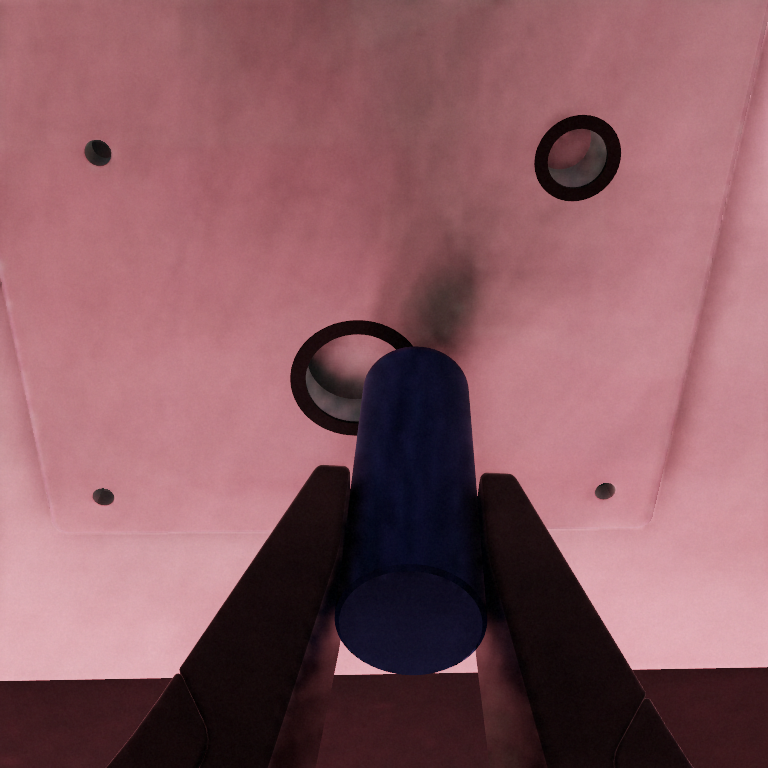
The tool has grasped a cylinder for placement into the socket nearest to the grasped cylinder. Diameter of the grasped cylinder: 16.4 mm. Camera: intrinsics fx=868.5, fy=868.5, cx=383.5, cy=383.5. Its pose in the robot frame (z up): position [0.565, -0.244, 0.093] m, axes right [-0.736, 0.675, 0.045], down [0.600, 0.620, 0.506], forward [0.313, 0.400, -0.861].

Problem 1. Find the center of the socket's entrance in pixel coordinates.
[357, 380]
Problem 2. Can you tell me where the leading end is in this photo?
[415, 391]
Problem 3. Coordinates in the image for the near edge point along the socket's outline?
[352, 334]
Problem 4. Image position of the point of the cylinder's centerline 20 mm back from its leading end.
[414, 466]
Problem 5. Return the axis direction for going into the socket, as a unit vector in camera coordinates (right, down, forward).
[-0.05, -0.51, 0.86]
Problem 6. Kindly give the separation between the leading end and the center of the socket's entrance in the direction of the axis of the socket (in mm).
9 mm
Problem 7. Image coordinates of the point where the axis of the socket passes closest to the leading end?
[358, 410]
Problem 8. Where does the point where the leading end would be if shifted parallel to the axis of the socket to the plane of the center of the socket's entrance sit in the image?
[411, 362]
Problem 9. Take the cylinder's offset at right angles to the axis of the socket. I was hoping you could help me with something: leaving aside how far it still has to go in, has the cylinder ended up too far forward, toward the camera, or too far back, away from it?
forward
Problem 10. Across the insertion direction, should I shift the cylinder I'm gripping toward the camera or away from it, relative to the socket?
I should shift it away from the camera.
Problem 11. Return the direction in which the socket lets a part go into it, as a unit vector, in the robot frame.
[0.00, 0.00, -1.00]
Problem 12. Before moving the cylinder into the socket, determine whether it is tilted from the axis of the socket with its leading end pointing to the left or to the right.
Right
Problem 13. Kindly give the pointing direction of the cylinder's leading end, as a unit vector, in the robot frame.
[-0.06, 0.06, -1.00]
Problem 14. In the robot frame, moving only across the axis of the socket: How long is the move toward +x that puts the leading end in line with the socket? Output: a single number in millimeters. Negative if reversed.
9
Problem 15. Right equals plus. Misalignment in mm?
9 mm
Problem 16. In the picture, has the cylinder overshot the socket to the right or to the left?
It has overshot to the right.
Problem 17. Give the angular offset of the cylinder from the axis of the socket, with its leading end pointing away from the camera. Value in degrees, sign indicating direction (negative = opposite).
1
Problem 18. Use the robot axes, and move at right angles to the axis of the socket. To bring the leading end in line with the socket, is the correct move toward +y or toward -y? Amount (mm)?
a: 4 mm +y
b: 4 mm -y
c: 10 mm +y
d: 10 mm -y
b
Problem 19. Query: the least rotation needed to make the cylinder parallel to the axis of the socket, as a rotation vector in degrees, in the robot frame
[-4, -4, 0]
